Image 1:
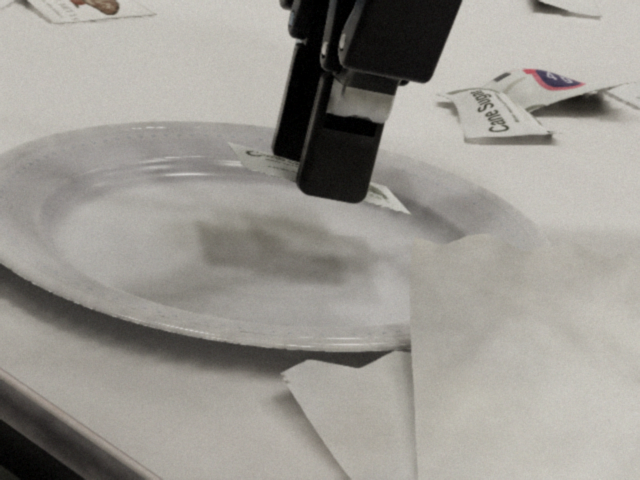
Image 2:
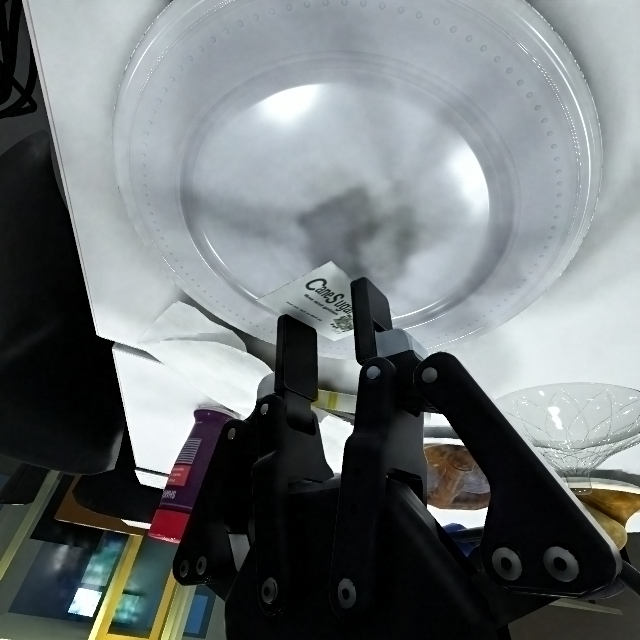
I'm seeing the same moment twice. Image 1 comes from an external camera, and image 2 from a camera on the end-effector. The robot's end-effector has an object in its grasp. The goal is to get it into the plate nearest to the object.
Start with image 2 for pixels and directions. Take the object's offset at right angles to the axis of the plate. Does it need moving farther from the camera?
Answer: No.
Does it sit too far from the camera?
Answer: Yes.
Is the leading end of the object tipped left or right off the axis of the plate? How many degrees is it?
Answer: left, 14°
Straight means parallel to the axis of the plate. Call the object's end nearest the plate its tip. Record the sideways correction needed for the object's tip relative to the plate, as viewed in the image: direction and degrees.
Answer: Right, 14°
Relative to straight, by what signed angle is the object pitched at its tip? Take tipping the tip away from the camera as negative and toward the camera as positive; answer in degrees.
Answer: +5°
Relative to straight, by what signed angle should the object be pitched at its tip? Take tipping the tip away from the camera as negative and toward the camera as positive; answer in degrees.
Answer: -5°
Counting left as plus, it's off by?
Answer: -2.2 mm
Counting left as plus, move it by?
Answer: 2.2 mm
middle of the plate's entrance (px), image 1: (262, 221)
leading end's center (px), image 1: (317, 179)
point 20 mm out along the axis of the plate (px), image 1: (270, 162)
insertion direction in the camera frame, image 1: [-0.13, 0.92, 0.36]
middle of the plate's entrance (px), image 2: (336, 251)
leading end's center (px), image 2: (331, 307)
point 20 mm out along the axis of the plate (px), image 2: (330, 285)
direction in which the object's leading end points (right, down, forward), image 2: [-0.09, -0.86, 0.50]
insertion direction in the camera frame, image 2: [0.15, -0.80, 0.58]
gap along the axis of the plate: 18.7 mm
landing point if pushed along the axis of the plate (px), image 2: (336, 277)
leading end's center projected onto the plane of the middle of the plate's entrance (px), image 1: (309, 234)
